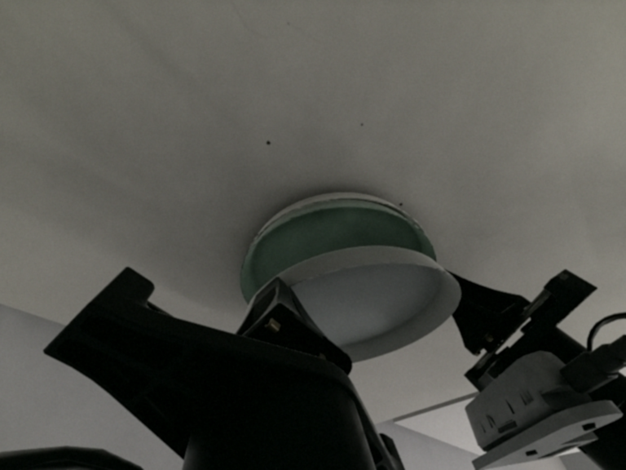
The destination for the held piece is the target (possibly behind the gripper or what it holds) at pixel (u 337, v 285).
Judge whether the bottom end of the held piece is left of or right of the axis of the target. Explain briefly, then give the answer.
Leading end at (344, 306), target at (337, 285)
Gap along the axis ≈ 22.0 mm
Pushed straight in, it lands at (341, 287)
Its miss has a component of 3.5 px right
Scale that way ≈ 1.04 px/mm
Offset = 3.5 / 1.04 = 3.4 mm
So: Right

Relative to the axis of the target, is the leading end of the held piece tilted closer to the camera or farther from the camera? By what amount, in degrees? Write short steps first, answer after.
If it were straight, the held piece would be seen about 55° from end-on
It's seen about 64° from end-on
Its tail end leans 64 - 55 = 9° farther from the camera, so its leading end points closer to the camera
So: 9 deg closer

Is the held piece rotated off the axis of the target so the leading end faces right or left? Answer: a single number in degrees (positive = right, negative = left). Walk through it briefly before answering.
Leading end at (344, 306)
20 mm back along its center line: (350, 327)
If it were straight, that would be at (348, 326)
The difference has a component of 1.6 px right
At about 1.18 px/mm, that's 1.6 / 1.18 = 1.4 mm
Its tail end leans asin(1.4 / 20) = 4° that way, so its leading end points left
So: -4
